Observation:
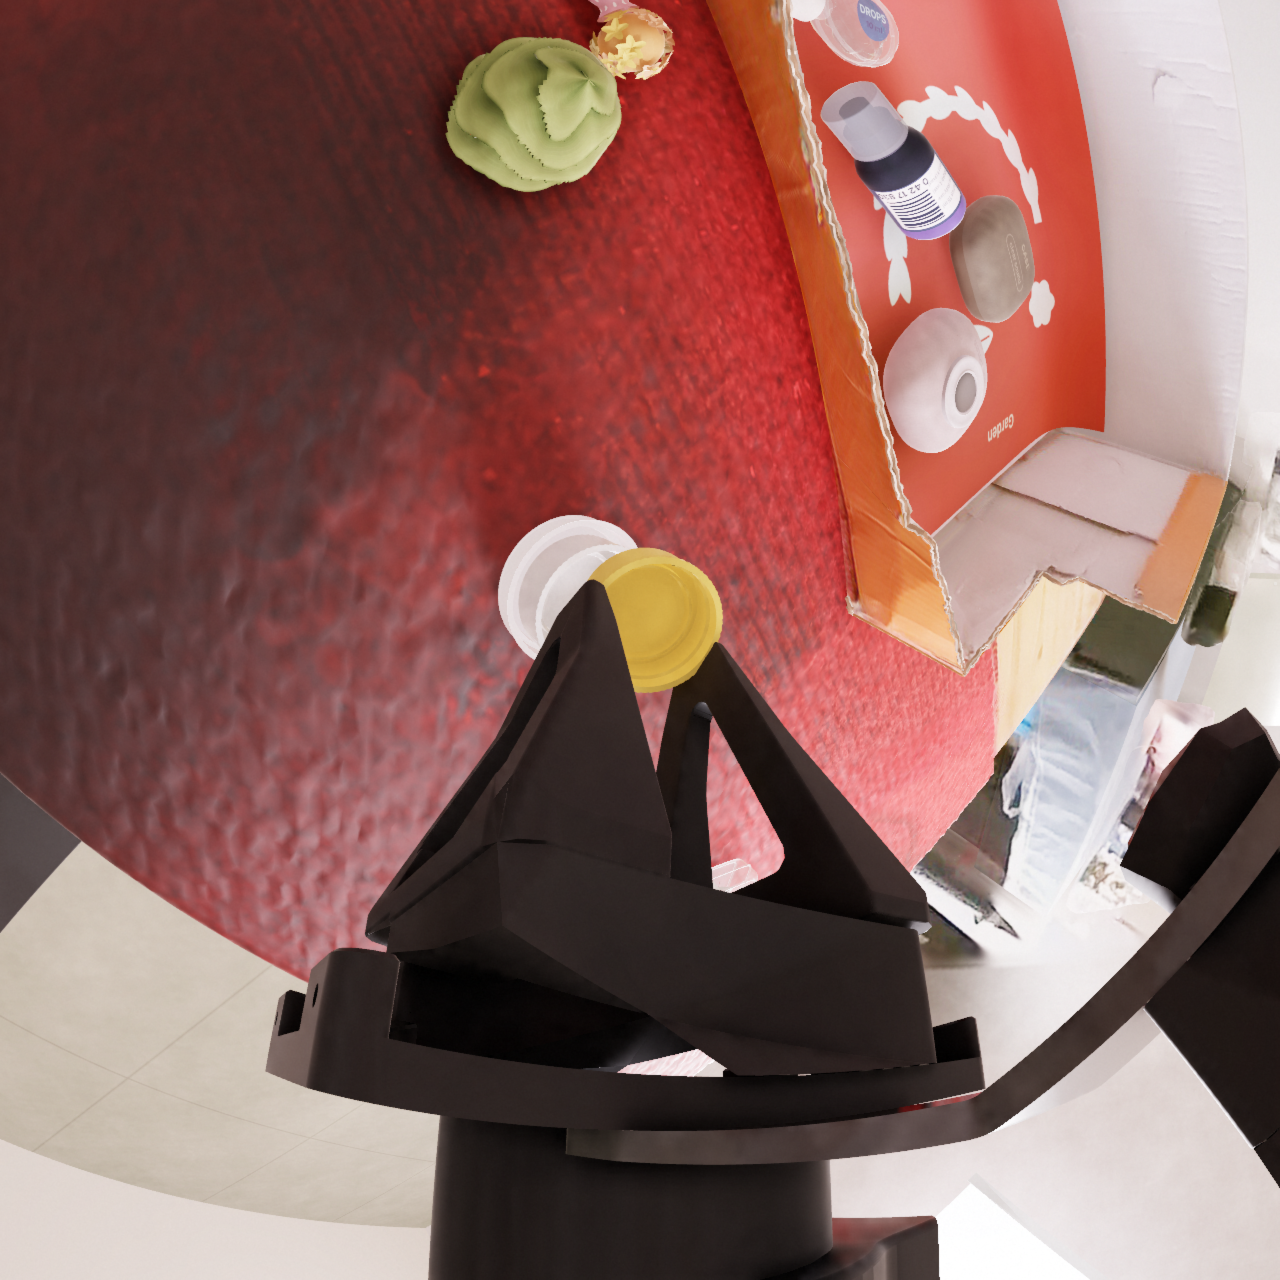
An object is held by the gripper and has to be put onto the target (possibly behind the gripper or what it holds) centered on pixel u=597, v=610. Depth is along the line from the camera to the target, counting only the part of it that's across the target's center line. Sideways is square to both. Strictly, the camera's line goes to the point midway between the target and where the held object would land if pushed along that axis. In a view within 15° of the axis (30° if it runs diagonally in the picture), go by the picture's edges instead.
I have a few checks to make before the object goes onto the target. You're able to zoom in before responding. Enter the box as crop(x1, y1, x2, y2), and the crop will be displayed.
crop(460, 450, 730, 720)
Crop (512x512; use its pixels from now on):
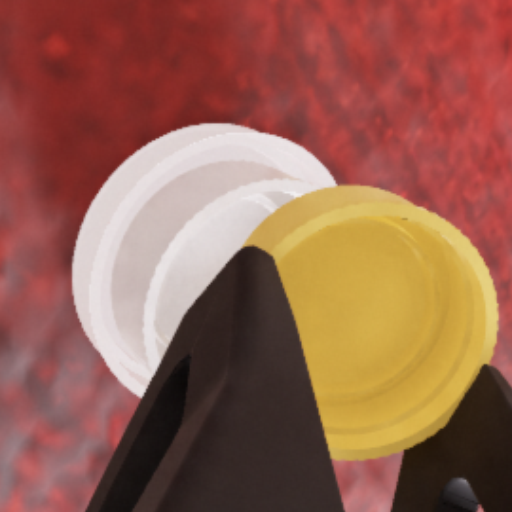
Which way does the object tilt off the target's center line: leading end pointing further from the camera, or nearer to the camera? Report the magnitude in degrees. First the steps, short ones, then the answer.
Leading end at (340, 299)
10 mm back along its center line: (362, 327)
If it were straight, that would be at (386, 329)
The difference has a component of 18.2 px nearer to the camera
At about 6.21 px/mm, that's 18.2 / 6.21 = 2.9 mm
Its tail end leans asin(2.9 / 10) = 17° that way, so its leading end points further from the camera
Answer: further, 17°
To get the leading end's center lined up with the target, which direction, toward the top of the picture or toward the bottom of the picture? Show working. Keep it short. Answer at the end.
Leading end at (340, 299), target at (261, 304)
Gap along the axis ≈ 13.6 mm
Pushed straight on, it lands at (284, 262)
Its miss has a component of 47.0 px toward the top of the picture
Scale that way ≈ 7.51 px/mm
Offset = 47.0 / 7.51 = 6.3 mm
Answer: down
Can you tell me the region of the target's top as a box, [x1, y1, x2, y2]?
[143, 178, 368, 422]
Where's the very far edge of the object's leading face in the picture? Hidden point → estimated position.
(423, 363)
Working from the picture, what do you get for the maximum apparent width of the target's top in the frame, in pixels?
261 px
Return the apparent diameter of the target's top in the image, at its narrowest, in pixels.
204 px
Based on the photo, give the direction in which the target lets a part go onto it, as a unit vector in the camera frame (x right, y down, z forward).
[-0.55, -0.39, 0.74]
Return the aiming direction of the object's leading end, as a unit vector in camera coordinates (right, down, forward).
[-0.26, -0.37, 0.89]
